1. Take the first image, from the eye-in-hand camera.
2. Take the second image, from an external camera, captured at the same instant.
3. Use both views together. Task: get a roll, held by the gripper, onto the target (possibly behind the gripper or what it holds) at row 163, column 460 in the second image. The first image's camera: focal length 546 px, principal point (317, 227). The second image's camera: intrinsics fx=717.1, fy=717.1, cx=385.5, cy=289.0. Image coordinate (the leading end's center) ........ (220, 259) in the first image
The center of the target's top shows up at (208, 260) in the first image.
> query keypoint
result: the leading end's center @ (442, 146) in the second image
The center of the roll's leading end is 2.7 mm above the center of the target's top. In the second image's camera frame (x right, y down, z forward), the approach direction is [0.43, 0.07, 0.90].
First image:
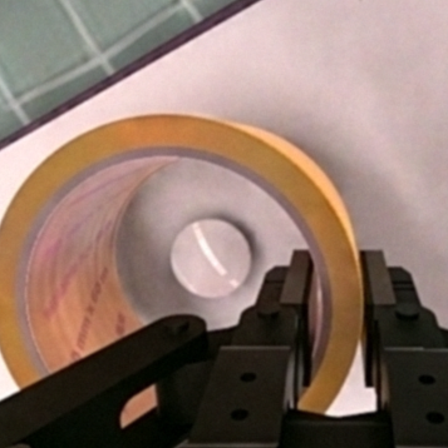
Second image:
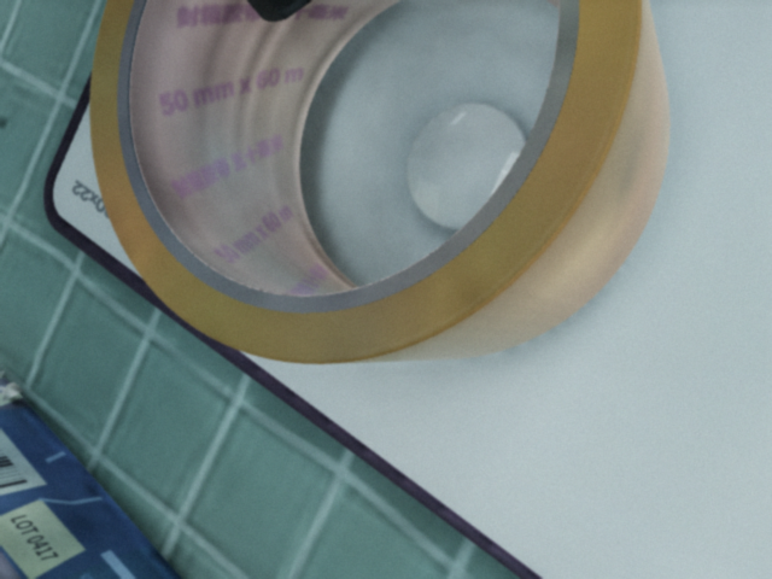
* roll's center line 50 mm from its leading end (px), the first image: (179, 300)
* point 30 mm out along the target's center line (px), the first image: (185, 280)
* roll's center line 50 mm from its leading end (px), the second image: (332, 66)
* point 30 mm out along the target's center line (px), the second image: (406, 126)
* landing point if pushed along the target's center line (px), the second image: (446, 149)
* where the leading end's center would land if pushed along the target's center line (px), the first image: (221, 257)
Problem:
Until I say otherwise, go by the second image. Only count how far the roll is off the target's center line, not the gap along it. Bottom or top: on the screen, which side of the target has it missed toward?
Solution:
top
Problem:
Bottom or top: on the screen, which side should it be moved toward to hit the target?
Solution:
bottom
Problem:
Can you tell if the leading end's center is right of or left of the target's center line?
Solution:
left
